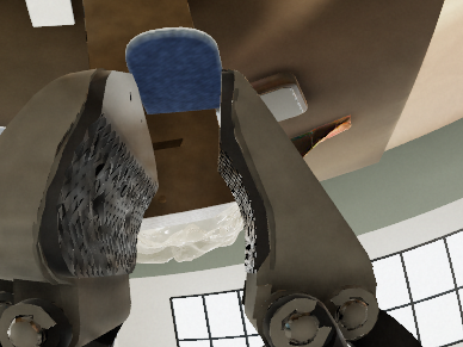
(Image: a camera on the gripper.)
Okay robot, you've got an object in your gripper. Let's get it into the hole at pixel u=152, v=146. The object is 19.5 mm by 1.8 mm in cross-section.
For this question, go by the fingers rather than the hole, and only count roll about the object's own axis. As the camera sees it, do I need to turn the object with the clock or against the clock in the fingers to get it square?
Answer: with
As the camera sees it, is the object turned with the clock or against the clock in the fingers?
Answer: against
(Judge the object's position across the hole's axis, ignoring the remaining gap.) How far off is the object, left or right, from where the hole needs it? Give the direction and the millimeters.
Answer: 6 mm right
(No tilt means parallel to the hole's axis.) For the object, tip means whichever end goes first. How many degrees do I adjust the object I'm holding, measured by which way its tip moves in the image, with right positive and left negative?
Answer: -12°
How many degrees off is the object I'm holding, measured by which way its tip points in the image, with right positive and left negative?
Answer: 12°
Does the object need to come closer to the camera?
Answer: Yes.
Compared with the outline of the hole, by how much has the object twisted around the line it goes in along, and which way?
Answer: Clockwise, 9°.
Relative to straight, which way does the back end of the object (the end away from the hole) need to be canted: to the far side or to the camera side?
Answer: Far side
